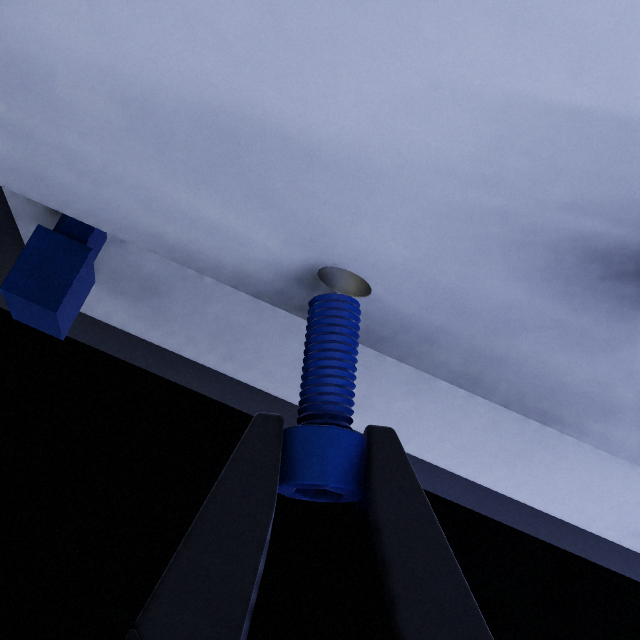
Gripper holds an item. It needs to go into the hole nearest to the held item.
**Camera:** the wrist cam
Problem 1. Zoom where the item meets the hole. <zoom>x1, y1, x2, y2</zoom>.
<zoom>140, 170, 460, 490</zoom>
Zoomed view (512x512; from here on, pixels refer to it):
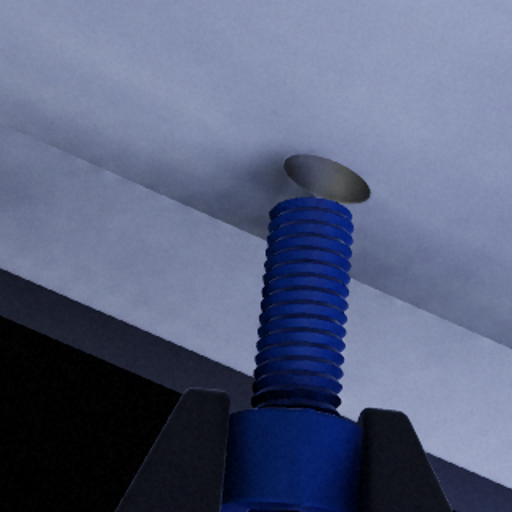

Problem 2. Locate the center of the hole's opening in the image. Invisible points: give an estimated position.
(326, 180)

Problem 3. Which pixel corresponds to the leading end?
(312, 215)

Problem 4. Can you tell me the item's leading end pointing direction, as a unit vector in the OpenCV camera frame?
[0.09, -0.91, 0.39]

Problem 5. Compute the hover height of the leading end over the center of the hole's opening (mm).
6.0

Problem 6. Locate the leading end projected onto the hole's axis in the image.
(305, 232)

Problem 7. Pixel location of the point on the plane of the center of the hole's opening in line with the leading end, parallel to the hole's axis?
(333, 162)

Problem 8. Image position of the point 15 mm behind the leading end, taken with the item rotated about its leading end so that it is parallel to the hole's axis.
(254, 358)

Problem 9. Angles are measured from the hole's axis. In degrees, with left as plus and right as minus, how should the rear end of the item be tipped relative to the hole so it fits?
+16°

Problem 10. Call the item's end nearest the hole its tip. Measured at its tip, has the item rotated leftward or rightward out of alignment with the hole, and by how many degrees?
Leftward, 16°

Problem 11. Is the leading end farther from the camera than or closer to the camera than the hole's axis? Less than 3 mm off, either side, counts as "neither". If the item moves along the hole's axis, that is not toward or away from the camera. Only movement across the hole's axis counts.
Closer

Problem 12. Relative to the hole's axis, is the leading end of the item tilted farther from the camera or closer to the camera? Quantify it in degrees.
3 degrees farther

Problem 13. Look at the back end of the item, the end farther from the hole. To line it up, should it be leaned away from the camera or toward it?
Away
